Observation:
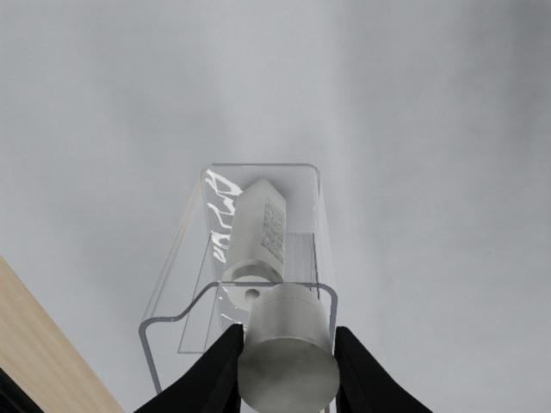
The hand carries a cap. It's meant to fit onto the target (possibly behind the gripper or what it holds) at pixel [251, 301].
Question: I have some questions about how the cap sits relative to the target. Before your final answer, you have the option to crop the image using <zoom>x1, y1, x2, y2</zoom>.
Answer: <zoom>160, 133, 440, 413</zoom>
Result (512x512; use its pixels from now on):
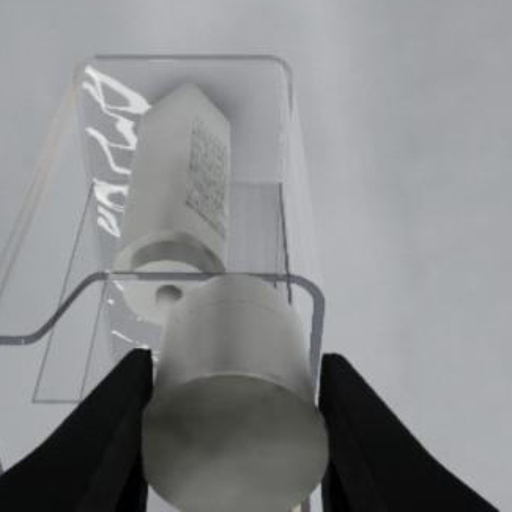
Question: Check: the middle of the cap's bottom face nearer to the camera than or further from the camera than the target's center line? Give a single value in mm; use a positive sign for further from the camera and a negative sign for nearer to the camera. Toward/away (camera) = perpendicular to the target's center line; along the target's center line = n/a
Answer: -15.6
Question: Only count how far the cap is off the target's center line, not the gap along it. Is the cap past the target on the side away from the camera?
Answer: No
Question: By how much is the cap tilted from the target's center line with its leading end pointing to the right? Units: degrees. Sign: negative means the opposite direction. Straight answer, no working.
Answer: 1
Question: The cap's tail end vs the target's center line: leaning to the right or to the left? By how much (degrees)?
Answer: 1° left
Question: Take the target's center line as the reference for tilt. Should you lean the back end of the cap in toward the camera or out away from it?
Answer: away
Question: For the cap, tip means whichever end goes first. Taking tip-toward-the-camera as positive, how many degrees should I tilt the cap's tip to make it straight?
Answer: 12 degrees
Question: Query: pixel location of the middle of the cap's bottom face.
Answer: (233, 334)
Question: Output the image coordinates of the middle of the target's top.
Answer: (167, 308)
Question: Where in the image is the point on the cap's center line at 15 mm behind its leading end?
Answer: (233, 396)
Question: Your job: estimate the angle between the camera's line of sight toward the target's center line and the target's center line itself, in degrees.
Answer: 47
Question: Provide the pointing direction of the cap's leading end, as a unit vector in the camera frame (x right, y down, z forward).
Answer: [0.04, -0.36, 0.93]
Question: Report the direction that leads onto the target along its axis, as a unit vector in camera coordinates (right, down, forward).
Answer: [0.03, -0.55, 0.83]
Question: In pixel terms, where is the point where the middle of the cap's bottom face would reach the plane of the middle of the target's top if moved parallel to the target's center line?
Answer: (234, 255)
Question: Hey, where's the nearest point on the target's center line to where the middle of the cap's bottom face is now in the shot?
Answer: (158, 389)
